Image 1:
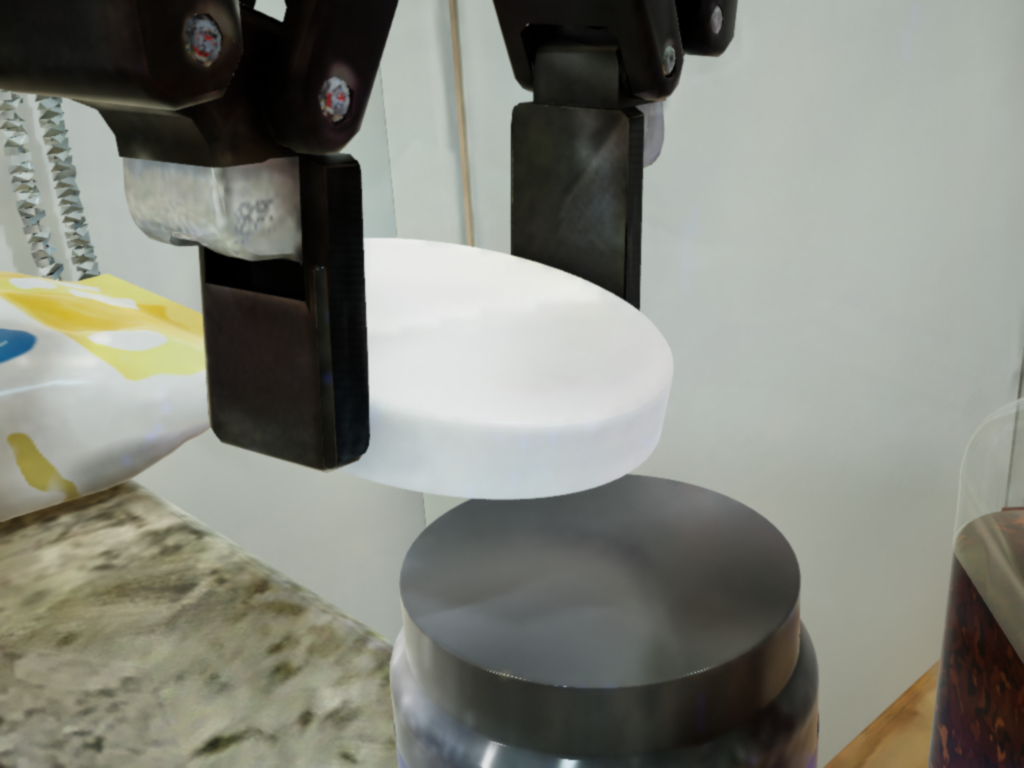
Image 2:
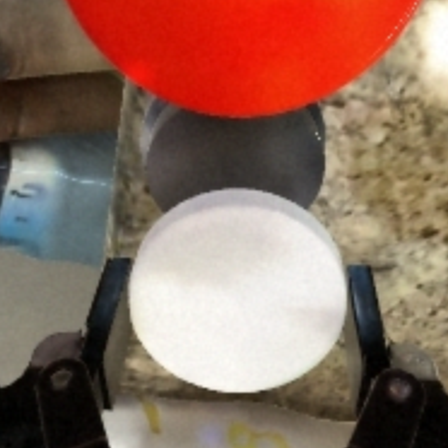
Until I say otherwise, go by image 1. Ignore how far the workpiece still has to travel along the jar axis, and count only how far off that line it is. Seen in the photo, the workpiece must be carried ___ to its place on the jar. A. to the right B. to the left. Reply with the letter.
A

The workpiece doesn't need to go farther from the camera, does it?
No, it doesn't.

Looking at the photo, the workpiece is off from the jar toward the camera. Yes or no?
No

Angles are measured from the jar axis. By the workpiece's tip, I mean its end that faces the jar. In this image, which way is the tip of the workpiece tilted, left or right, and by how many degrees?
Left, 13 degrees

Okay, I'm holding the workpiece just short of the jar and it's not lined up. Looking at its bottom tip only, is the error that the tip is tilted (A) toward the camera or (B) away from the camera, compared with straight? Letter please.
B

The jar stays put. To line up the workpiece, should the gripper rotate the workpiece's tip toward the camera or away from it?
Rotate the tip 2° toward the camera.

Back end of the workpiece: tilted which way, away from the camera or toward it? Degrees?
Toward the camera, 2°
